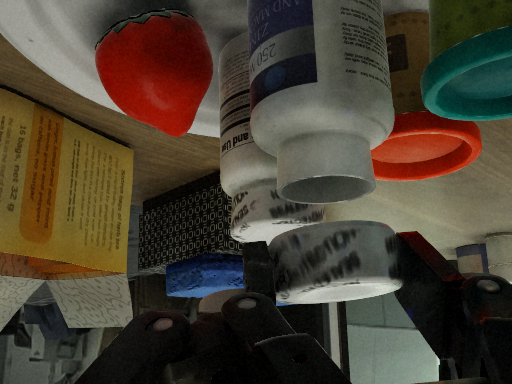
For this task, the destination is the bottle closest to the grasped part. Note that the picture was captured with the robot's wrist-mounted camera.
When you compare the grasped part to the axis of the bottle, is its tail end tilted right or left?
right

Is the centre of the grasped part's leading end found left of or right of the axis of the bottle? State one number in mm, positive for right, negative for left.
0.5

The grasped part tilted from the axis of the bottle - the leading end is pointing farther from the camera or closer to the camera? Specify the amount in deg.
farther, 1 degree
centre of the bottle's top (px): (325, 190)
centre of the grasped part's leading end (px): (330, 236)
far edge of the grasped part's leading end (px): (331, 248)
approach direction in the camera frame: [-0.02, -0.95, 0.30]
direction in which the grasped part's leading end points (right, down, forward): [-0.08, -0.95, 0.31]
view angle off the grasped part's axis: 77 degrees
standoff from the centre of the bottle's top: 14.6 mm
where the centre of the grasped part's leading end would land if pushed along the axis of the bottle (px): (327, 190)
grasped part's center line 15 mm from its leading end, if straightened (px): (333, 285)
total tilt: 4 degrees
